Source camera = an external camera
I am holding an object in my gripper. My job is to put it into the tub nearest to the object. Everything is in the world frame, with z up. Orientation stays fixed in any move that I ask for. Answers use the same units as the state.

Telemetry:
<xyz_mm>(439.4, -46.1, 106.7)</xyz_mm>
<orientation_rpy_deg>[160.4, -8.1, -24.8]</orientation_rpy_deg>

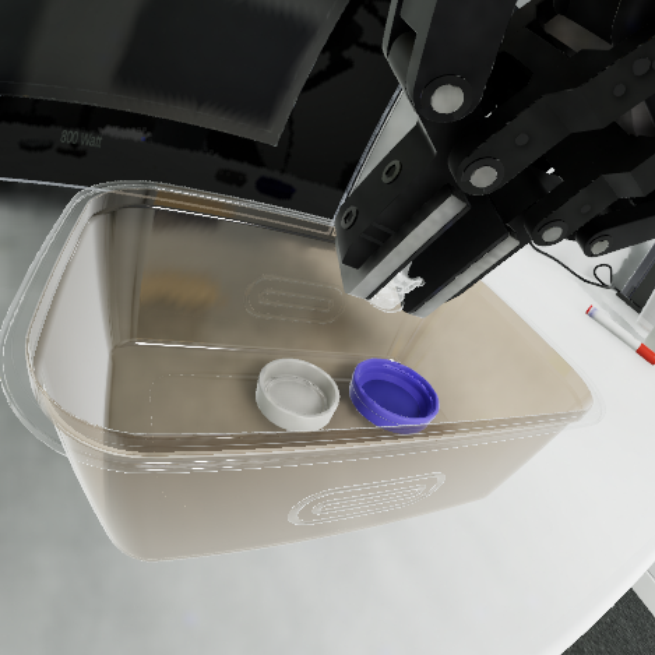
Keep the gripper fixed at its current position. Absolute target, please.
(439.4, -46.1, 106.7)
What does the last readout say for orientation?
[160.4, -8.1, -24.8]
